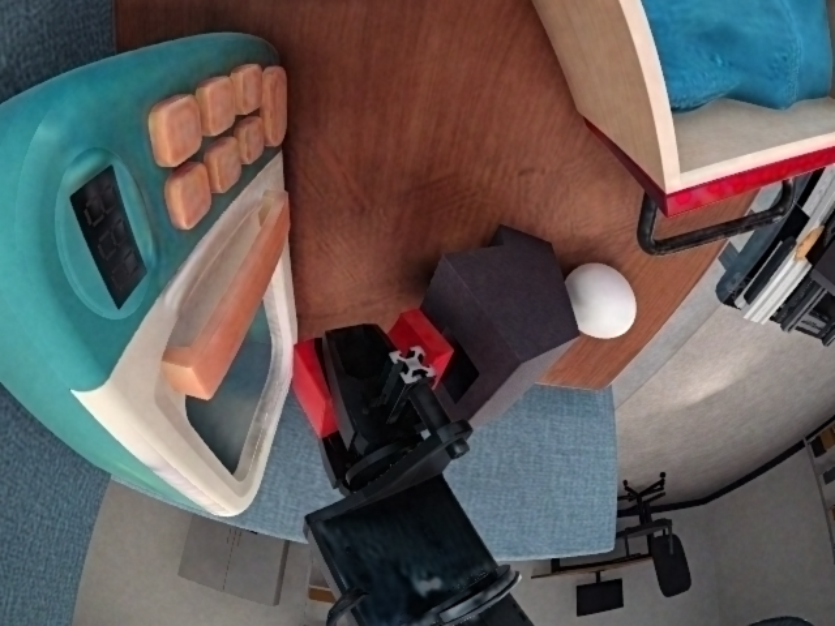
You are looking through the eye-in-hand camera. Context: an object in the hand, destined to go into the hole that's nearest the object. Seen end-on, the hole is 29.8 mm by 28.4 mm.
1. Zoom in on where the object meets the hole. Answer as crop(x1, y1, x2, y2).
crop(250, 200, 570, 520)
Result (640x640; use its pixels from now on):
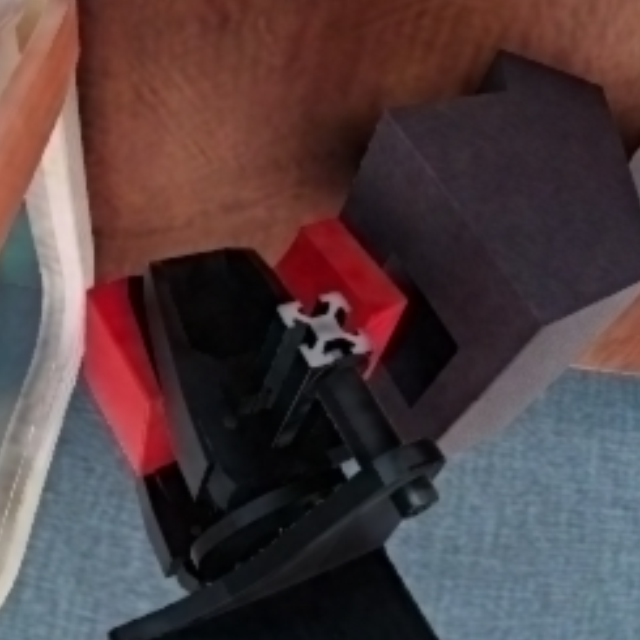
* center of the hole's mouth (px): (402,332)
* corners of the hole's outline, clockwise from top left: (392,249), (459,348), (410,409), (354,319)
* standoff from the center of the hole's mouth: 10.6 mm
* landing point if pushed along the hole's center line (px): (389,287)
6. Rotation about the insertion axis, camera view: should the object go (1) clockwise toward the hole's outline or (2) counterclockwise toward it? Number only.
1
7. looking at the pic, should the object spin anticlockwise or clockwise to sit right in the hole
clockwise
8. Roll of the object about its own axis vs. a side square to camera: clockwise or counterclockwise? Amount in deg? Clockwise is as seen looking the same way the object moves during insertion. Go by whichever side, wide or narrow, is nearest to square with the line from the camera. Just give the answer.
counterclockwise, 30 degrees
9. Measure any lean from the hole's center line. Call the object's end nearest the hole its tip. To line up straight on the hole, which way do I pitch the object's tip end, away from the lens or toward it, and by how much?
Toward the lens, 5°
